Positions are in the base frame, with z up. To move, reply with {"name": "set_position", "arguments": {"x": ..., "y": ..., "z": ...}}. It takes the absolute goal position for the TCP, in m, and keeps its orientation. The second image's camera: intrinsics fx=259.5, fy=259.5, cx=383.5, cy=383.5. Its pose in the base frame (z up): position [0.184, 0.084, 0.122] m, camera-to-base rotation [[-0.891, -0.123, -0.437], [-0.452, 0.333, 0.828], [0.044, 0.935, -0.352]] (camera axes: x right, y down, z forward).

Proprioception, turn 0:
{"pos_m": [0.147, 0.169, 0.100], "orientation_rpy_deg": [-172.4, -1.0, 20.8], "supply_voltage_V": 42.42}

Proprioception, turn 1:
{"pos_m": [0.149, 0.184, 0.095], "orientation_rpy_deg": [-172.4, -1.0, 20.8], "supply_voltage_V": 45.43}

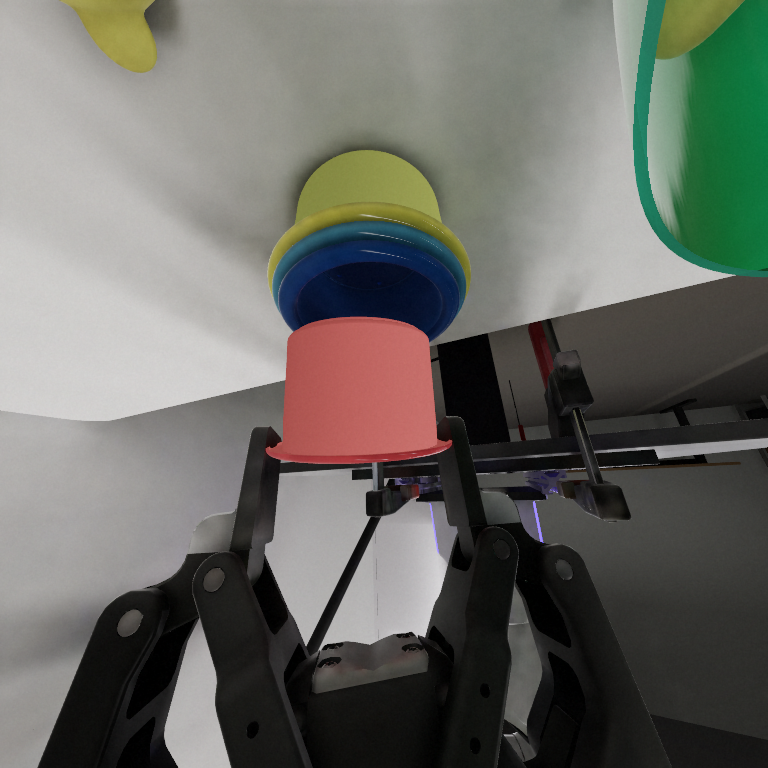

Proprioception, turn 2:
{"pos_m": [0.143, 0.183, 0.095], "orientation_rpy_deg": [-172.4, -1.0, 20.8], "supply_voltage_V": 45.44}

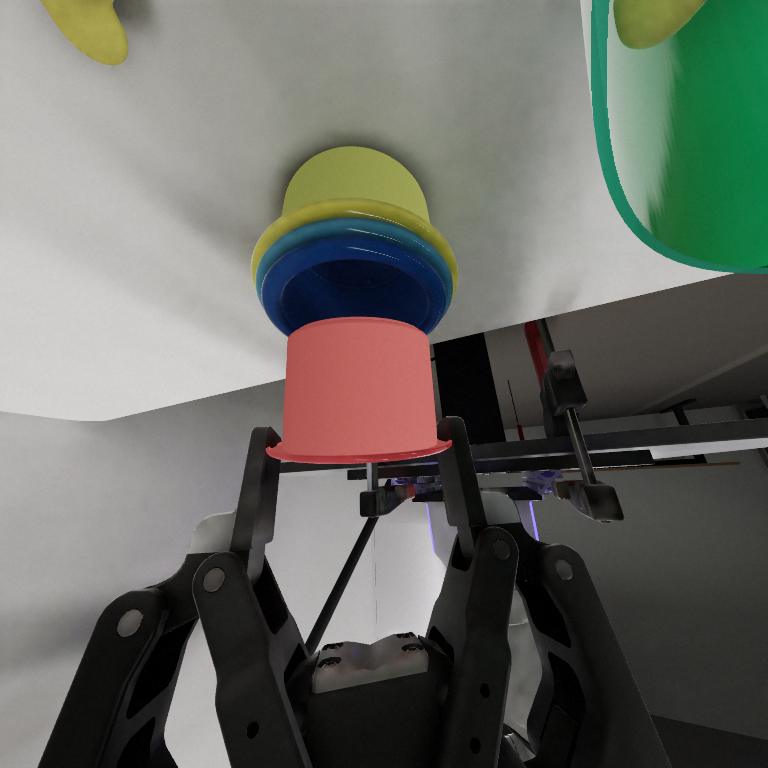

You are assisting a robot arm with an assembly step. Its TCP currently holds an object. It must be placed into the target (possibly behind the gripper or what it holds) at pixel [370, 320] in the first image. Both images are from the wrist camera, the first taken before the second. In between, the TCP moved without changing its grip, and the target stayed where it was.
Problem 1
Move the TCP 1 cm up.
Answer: {"name": "set_position", "arguments": {"x": 0.143, "y": 0.183, "z": 0.105}}
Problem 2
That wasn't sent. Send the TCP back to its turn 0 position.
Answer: {"name": "set_position", "arguments": {"x": 0.147, "y": 0.169, "z": 0.100}}
